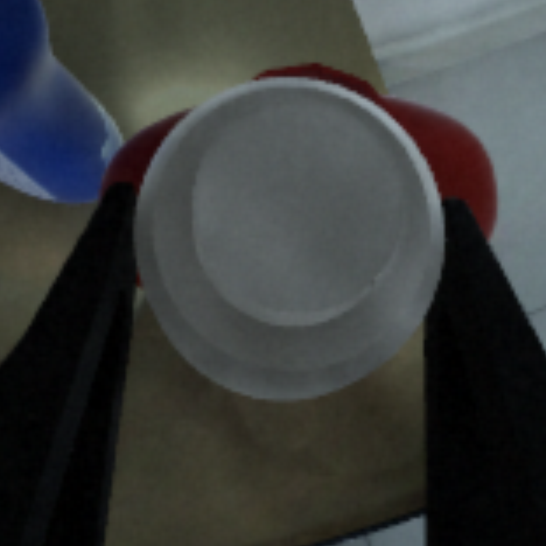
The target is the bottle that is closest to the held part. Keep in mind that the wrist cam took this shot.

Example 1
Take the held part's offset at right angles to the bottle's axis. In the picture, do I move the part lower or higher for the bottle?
Move it higher in the picture.

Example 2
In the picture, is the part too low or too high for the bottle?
It's too low in the picture.

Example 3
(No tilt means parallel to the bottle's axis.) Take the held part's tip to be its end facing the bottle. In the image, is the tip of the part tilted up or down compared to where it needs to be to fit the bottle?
down

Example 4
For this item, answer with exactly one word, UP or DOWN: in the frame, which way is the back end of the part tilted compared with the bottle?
UP

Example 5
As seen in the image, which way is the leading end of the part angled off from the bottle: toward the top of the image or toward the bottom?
bottom

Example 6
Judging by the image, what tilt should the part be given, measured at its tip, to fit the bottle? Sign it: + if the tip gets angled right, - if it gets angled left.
2°

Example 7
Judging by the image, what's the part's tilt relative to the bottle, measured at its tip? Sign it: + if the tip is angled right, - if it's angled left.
-2°

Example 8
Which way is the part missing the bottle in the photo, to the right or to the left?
It's missing it to the left.

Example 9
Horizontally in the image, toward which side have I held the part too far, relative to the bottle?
The left.

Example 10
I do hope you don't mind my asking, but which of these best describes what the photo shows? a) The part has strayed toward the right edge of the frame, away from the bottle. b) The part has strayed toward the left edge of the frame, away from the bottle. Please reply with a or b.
b
